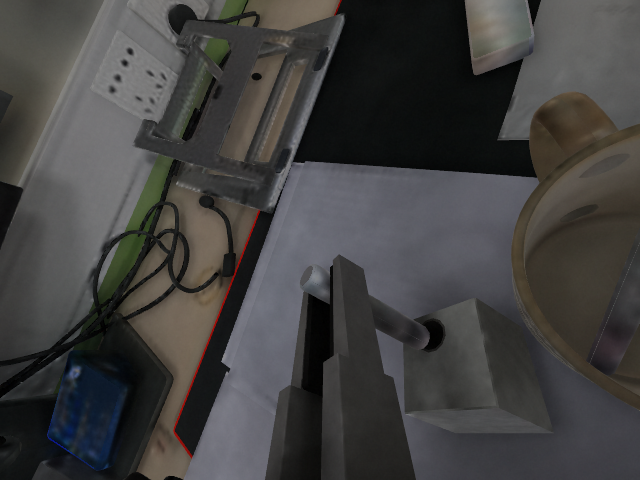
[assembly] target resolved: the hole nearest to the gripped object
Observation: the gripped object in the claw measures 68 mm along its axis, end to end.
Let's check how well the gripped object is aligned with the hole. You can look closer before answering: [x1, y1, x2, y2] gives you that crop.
[350, 260, 480, 390]
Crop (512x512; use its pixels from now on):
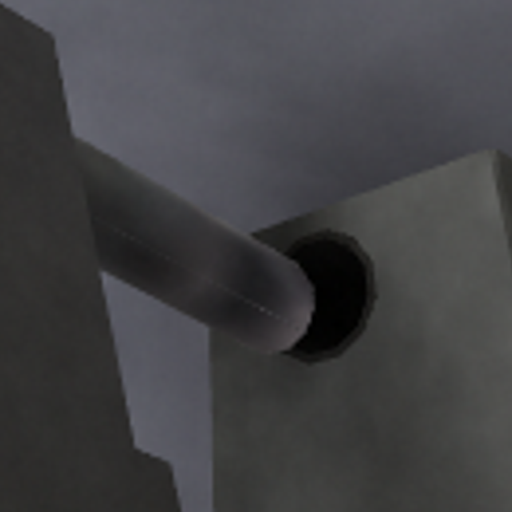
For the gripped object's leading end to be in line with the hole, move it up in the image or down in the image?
Up
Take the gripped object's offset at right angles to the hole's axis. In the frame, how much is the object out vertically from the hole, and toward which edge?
3.8 mm, toward the bottom edge
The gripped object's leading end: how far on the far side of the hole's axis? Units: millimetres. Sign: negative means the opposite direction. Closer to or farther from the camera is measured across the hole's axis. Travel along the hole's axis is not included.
-0.6
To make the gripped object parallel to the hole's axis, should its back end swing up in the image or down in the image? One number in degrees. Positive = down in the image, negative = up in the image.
1
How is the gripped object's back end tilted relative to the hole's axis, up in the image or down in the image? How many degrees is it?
Up, 1 deg
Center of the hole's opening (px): (317, 294)
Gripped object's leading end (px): (279, 309)
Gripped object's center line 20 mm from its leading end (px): (161, 244)
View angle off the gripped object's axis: 45 deg
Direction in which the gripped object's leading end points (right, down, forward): [0.80, 0.49, 0.34]
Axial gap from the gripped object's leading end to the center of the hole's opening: 5.3 mm
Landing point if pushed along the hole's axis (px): (308, 324)
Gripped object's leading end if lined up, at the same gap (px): (288, 279)
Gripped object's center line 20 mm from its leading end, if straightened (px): (159, 247)
